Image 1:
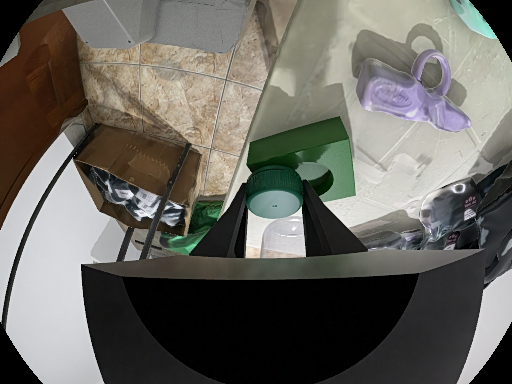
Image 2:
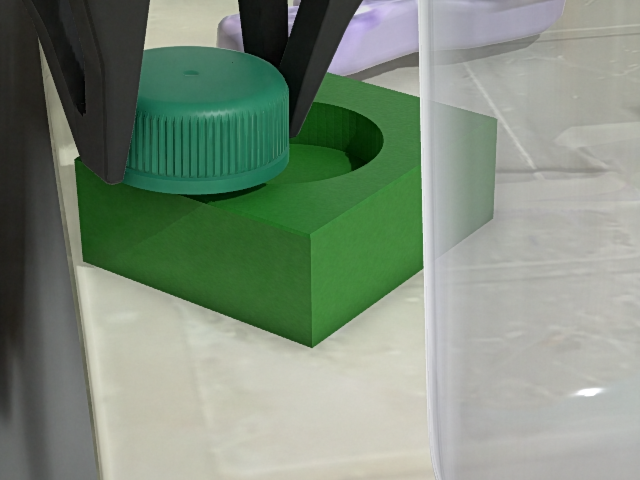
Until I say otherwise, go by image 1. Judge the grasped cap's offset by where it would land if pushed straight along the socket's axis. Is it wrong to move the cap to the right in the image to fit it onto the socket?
No
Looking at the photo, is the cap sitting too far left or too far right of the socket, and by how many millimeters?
Too far left, 23.9 mm
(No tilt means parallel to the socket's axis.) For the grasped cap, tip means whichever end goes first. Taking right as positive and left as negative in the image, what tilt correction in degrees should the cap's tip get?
4°
